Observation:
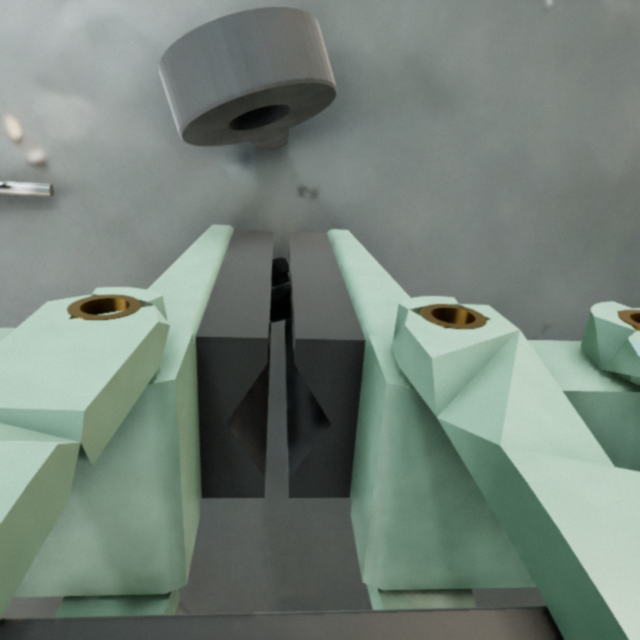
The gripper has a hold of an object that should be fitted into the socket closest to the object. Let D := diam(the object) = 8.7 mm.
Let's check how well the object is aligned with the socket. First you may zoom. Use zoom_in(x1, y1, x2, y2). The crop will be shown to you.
zoom_in(110, 60, 430, 380)
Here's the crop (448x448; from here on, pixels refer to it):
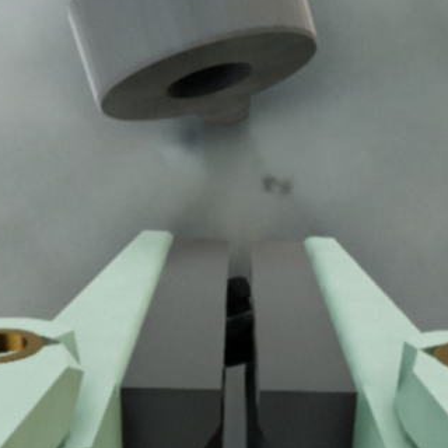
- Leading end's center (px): (227, 279)
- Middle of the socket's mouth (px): (209, 81)
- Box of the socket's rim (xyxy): [165, 62, 254, 98]
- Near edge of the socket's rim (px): (207, 67)
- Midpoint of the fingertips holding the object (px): (236, 318)
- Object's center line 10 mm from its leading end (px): (249, 349)
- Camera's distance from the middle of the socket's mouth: 10.3 cm
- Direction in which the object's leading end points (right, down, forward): [-0.30, -0.95, -0.09]
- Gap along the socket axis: 25 mm
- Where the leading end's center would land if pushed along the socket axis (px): (171, 96)

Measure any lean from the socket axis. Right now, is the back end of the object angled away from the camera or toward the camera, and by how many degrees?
Toward the camera, 2 degrees

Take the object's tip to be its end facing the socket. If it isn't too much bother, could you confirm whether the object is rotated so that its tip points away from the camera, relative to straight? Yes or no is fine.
Yes

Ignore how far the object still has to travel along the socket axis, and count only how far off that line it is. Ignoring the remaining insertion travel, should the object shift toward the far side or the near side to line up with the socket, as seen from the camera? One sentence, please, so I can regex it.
It should shift toward the near side.

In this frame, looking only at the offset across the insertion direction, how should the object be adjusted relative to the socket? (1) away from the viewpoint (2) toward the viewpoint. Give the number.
2

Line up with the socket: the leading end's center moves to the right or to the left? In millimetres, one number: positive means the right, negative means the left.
5
